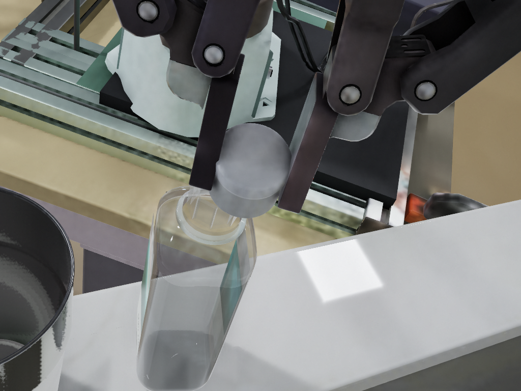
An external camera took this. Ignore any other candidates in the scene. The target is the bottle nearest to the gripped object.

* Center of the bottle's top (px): [218, 188]
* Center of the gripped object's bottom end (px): [243, 185]
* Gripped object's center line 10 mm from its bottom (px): [249, 170]
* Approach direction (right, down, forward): [-0.23, 0.65, 0.72]
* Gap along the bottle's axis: 0.0049 m
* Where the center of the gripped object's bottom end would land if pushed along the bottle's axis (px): [240, 195]
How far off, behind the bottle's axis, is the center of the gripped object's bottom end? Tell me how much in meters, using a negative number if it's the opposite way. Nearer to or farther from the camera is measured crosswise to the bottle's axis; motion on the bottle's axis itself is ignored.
-0.0005
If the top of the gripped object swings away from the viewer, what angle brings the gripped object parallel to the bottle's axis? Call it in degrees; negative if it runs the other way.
15
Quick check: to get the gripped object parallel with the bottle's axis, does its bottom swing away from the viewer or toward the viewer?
Toward
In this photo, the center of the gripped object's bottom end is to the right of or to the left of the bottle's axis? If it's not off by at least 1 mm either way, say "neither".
Right
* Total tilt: 15°
